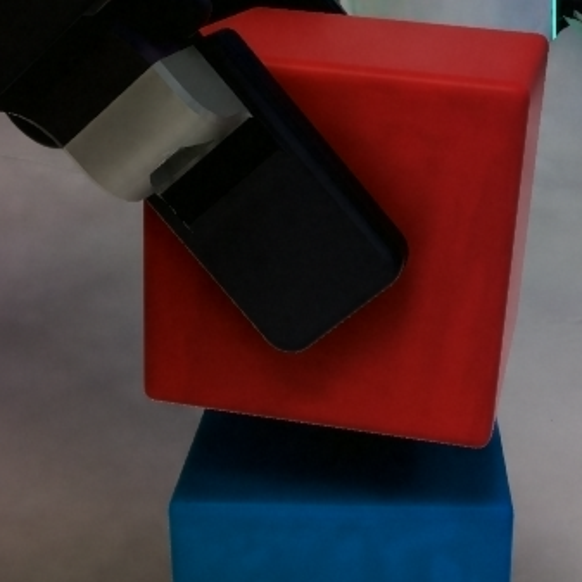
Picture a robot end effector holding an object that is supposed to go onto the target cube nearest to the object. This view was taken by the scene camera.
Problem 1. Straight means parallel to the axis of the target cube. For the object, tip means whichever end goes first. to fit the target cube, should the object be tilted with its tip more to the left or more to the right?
right

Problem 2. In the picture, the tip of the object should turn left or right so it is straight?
right

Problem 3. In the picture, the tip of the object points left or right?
left

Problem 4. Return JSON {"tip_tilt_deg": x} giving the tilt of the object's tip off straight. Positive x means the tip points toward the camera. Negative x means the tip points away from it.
{"tip_tilt_deg": -2}

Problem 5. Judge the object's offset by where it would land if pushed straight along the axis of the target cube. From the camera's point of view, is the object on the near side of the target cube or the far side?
The near side.

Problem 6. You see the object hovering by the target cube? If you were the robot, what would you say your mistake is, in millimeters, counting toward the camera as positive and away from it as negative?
+3.1 mm

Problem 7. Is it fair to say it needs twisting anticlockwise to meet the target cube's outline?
Yes
